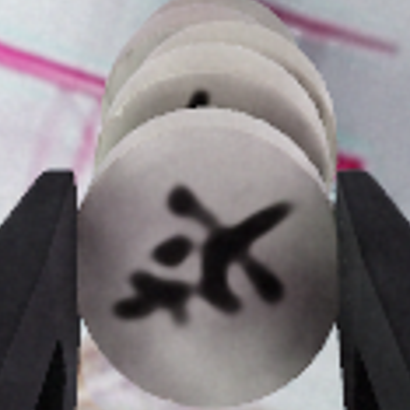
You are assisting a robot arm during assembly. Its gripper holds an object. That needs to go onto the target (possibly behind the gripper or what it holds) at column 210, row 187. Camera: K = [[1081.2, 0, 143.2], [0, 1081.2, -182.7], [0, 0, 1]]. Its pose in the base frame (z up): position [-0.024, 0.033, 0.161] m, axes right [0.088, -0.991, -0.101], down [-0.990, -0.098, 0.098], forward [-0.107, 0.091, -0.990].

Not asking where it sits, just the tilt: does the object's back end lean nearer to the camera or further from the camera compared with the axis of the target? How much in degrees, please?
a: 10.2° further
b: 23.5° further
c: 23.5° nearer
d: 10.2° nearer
d
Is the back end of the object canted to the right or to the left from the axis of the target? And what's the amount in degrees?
1.2° right
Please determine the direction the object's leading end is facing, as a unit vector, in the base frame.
[-0.18, 0.02, -0.98]
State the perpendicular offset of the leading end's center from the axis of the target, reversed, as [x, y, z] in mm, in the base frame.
[2.4, 0.2, 0.0]
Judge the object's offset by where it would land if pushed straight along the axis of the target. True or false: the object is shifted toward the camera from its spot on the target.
False
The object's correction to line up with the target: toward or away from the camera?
Toward
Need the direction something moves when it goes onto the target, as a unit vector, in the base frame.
[0.00, 0.00, -1.00]
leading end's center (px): (207, 234)
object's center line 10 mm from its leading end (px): (207, 266)
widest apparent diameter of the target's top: 243 px
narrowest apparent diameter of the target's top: 228 px
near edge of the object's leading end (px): (218, 105)
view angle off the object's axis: 16.6°
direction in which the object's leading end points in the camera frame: [0.06, 0.08, 0.99]
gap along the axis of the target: 6 mm
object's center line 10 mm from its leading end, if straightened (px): (203, 284)
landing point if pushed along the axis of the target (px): (209, 209)
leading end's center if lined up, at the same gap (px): (208, 211)
